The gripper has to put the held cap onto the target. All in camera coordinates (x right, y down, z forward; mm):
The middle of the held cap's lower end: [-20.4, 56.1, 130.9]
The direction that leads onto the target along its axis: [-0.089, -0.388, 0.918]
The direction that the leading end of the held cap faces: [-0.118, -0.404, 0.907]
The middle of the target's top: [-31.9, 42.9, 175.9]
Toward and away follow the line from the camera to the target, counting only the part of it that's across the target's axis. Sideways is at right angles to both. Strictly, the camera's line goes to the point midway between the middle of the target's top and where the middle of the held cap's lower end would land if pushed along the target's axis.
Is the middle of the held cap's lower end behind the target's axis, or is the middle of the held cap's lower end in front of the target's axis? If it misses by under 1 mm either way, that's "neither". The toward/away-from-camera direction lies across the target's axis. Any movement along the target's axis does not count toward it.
In front
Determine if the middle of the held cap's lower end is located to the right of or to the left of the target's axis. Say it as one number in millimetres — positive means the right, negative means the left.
6
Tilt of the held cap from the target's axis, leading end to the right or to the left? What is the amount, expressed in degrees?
Left, 2°
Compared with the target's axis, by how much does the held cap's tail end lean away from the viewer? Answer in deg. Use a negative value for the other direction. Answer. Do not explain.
1
